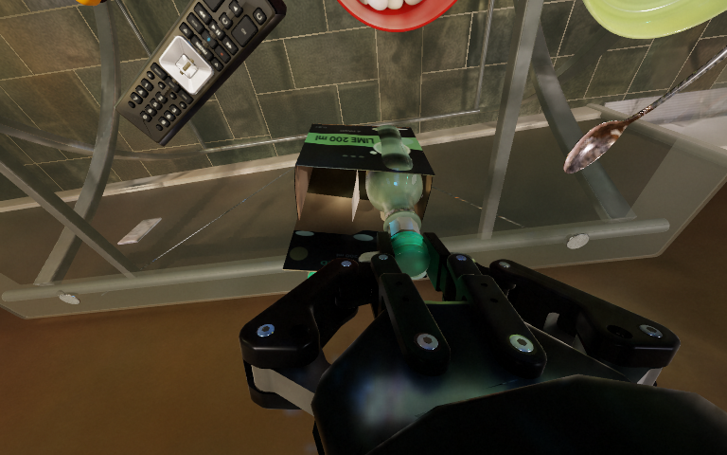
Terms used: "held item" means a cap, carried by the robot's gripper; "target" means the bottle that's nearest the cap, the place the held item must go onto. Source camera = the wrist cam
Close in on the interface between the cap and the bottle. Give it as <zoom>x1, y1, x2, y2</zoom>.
<zoom>360, 200, 460, 300</zoom>
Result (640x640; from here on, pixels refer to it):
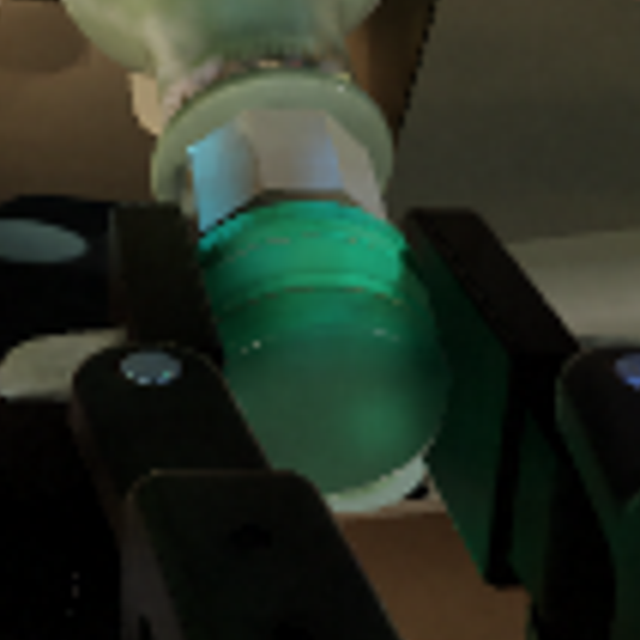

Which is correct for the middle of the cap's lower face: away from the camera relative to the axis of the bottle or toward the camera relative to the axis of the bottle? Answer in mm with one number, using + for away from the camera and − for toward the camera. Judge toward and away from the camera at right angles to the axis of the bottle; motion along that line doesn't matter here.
2

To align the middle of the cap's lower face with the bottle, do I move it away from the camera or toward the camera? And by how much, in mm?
Toward, 2 mm

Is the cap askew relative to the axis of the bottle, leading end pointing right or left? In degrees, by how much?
0°

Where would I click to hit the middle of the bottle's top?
(291, 261)

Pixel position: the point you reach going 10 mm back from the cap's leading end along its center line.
(307, 367)

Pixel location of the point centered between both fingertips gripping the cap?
(285, 287)

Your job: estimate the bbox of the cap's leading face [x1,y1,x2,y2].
[167, 198, 421, 381]

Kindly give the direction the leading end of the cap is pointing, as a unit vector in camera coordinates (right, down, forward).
[-0.01, -0.65, 0.76]

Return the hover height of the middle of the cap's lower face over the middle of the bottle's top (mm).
3 mm

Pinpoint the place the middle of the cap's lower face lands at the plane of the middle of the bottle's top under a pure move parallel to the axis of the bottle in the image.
(289, 274)
